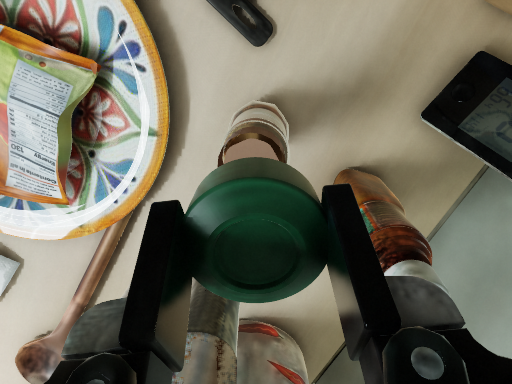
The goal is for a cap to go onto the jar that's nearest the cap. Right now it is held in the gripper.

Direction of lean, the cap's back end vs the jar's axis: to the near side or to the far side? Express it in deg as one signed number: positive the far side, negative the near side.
4
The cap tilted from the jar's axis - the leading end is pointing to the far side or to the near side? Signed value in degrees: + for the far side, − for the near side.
-4
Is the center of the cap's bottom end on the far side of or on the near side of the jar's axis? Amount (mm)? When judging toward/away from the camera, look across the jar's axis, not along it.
Near side, 6 mm
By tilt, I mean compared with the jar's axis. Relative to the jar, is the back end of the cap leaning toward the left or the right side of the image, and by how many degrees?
Toward the right side, 4 degrees
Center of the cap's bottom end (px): [255, 217]
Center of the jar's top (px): [250, 167]
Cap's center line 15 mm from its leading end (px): [255, 246]
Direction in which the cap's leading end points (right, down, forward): [0.00, -0.46, 0.89]
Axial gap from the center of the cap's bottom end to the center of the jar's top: 66 mm
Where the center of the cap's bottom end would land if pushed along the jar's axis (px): [261, 158]
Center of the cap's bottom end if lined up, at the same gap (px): [237, 230]
